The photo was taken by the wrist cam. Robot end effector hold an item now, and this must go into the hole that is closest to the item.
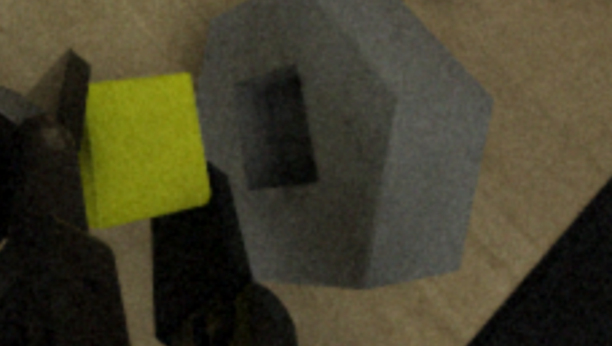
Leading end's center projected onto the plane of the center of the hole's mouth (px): [272, 136]

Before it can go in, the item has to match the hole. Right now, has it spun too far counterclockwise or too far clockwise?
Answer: clockwise
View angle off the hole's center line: 50°

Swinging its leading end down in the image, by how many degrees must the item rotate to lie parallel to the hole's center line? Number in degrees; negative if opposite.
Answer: 6

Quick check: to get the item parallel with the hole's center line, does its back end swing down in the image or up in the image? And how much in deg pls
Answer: Up, 6°
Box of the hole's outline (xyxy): [232, 62, 319, 190]
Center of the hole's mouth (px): [271, 128]

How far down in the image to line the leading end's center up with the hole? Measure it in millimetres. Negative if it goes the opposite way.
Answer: -2

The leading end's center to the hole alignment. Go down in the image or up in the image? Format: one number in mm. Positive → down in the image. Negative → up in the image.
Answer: -2
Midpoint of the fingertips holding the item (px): [121, 138]
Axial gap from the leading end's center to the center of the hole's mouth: 33 mm
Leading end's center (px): [170, 139]
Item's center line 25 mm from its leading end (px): [80, 154]
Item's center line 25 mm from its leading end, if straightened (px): [80, 142]
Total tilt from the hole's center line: 6°
